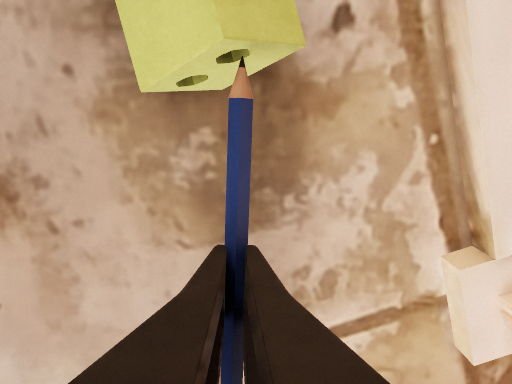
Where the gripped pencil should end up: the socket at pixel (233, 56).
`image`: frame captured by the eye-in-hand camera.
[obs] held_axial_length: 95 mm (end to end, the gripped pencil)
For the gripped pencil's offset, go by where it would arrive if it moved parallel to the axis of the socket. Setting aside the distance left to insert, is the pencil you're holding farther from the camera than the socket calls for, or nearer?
Nearer
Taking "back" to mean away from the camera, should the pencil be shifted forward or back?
back
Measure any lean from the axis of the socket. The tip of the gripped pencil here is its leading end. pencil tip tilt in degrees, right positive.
18
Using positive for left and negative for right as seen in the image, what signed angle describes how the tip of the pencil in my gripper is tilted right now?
-18°
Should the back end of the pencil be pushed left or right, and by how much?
Right, 18°
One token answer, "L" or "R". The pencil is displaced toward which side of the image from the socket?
R
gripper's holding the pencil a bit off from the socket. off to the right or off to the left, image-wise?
to the right
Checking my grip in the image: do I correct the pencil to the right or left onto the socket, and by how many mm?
Left, 2 mm
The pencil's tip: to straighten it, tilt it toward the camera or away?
Away, by 6°.
